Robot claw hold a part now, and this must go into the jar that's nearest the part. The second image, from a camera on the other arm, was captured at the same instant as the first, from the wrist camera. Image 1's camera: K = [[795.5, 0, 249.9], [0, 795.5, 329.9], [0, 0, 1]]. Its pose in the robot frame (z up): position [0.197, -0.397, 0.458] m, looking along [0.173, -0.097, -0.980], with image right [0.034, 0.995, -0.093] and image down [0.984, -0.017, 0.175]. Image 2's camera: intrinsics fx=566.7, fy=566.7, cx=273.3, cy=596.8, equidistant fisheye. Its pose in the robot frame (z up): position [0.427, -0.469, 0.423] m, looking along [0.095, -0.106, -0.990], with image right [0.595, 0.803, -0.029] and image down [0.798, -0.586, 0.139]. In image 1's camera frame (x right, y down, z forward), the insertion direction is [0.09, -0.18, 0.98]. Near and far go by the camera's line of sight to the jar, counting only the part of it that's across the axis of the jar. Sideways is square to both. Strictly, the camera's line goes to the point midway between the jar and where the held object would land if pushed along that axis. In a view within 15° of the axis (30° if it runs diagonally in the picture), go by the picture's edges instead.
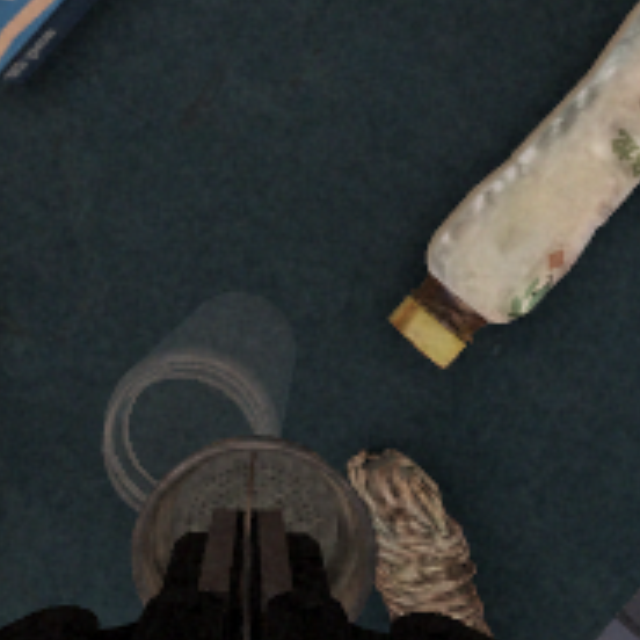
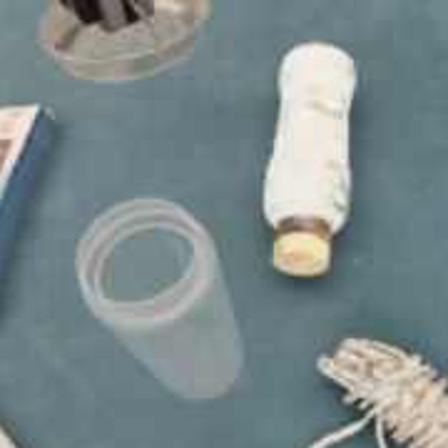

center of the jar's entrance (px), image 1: (181, 451)
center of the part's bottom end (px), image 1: (254, 527)
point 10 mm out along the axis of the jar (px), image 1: (176, 461)
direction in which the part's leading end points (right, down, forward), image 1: [0.00, -0.20, 0.98]
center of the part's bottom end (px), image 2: (130, 43)
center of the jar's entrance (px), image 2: (135, 249)
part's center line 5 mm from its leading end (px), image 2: (127, 32)
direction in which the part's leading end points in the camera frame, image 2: [-0.06, -0.11, 0.99]
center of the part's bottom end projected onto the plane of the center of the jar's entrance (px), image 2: (181, 186)
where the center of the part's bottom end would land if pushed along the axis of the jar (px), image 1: (279, 409)
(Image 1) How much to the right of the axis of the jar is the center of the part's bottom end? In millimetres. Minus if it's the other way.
26.4
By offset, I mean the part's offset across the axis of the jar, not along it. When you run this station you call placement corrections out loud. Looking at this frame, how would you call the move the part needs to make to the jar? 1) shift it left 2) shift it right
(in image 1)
1
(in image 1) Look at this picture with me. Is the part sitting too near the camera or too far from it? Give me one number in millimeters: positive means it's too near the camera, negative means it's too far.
+27.6 mm
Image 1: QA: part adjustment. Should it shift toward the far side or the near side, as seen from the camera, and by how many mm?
Far side, 27.6 mm
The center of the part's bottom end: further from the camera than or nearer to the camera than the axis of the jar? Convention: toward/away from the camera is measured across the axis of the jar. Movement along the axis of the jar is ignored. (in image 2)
further
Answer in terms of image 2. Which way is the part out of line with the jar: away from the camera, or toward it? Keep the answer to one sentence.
It is out of line away from the camera.
